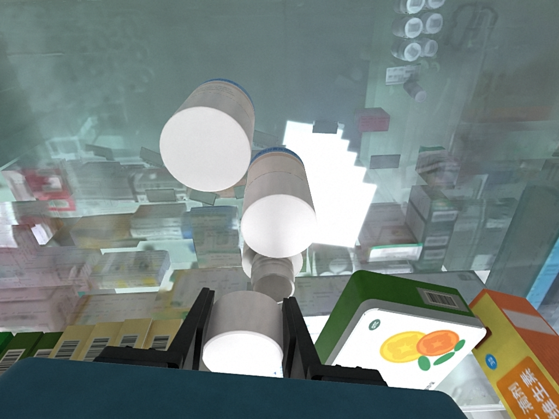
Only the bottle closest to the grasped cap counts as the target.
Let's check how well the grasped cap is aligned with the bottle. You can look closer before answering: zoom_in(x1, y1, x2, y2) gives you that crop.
zoom_in(170, 260, 310, 400)
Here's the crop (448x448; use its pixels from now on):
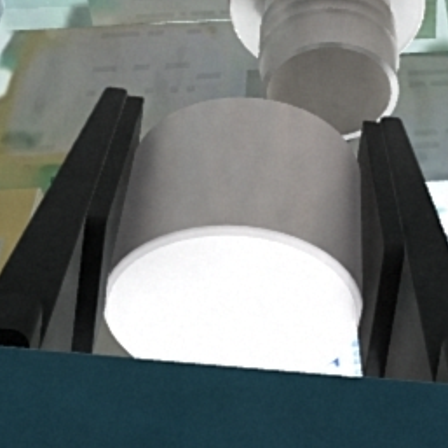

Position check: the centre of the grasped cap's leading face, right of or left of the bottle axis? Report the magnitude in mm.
left, 14.7 mm

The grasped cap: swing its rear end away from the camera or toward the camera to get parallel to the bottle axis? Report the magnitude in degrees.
away, 0.6°

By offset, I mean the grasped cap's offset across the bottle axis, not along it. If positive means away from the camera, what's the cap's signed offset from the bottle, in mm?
+4.5 mm

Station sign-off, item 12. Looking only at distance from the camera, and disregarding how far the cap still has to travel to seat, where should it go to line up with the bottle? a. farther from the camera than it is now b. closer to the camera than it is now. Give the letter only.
b

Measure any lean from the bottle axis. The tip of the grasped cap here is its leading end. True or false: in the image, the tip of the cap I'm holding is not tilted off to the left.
True

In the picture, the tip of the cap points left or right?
right

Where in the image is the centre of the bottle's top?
(329, 93)

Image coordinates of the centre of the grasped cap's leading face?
(246, 178)

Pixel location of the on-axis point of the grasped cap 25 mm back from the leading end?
(233, 307)

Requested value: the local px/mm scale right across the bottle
5.3

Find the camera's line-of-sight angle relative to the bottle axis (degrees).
45.9°

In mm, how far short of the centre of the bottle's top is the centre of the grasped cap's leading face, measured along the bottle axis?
16.0 mm

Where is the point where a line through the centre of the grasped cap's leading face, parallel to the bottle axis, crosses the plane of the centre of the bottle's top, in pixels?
(250, 110)

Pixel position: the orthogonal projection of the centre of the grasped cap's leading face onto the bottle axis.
(330, 161)
